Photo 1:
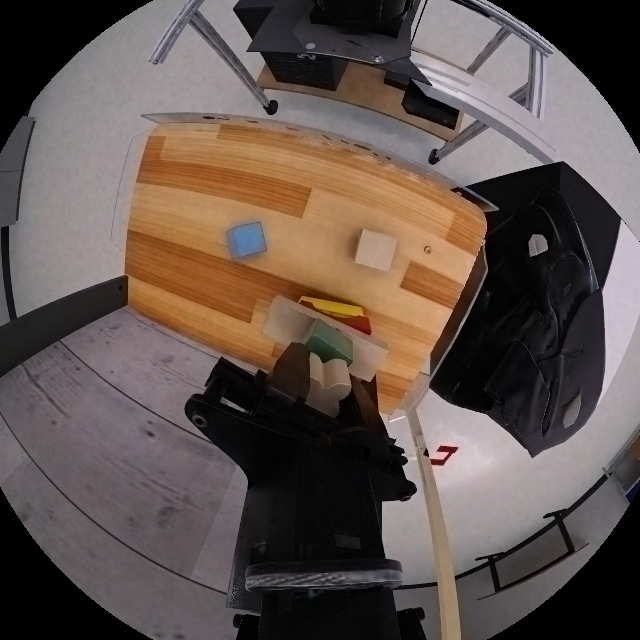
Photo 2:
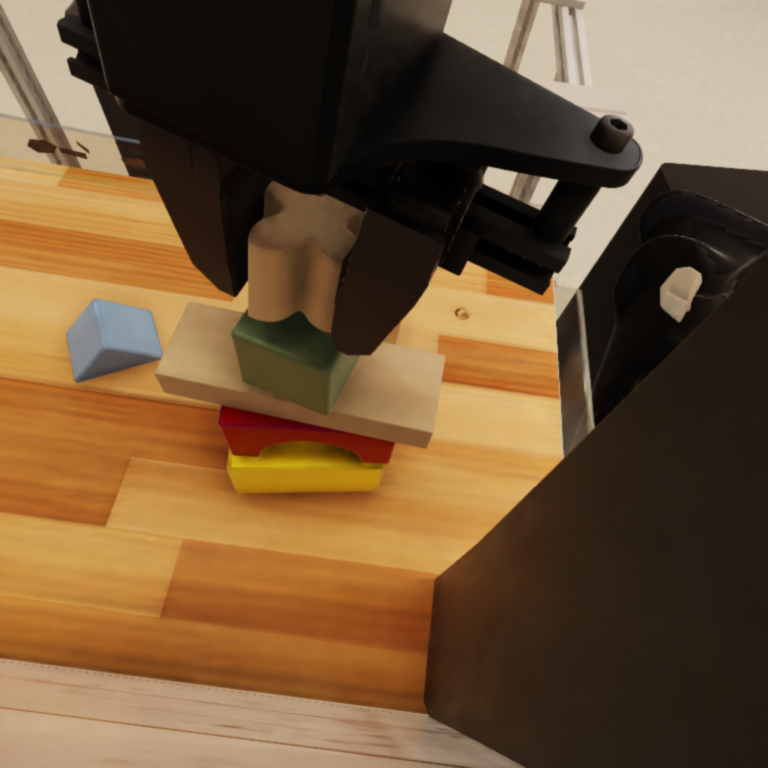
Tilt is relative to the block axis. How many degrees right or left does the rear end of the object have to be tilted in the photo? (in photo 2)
7° left.

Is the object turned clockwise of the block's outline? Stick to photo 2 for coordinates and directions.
No.

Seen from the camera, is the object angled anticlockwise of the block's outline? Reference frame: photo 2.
Yes

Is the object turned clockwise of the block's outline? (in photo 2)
No.

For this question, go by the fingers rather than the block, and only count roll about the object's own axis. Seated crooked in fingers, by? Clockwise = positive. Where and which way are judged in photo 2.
-18°

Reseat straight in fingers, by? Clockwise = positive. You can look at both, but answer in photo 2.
+18°
